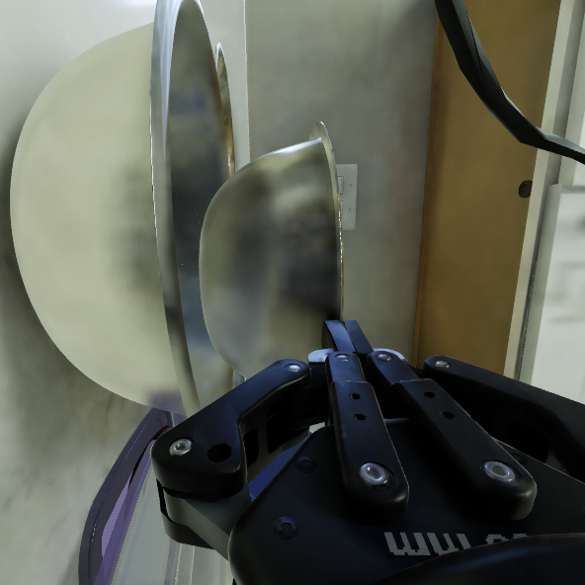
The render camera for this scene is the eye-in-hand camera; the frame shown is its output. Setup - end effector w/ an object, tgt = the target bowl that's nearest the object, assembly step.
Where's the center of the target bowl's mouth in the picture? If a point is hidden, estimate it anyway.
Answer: (206, 240)

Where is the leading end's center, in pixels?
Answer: (210, 279)

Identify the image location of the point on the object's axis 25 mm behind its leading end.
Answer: (244, 278)

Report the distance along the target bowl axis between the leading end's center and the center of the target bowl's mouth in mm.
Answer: 2.4 mm

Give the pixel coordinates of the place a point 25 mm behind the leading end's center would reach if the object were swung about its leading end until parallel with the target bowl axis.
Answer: (244, 278)

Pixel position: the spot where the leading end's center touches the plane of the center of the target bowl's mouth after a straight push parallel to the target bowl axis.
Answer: (207, 279)

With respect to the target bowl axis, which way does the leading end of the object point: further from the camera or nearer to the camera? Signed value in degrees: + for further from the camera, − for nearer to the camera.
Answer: 1

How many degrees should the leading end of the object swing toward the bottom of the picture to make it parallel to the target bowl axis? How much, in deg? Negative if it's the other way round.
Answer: 0

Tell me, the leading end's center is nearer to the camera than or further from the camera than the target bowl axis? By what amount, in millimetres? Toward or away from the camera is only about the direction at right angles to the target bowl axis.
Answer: Can't tell exactly from this view: probably between 9.0 mm nearer and 9.0 mm further. A closer look or another angle would help.
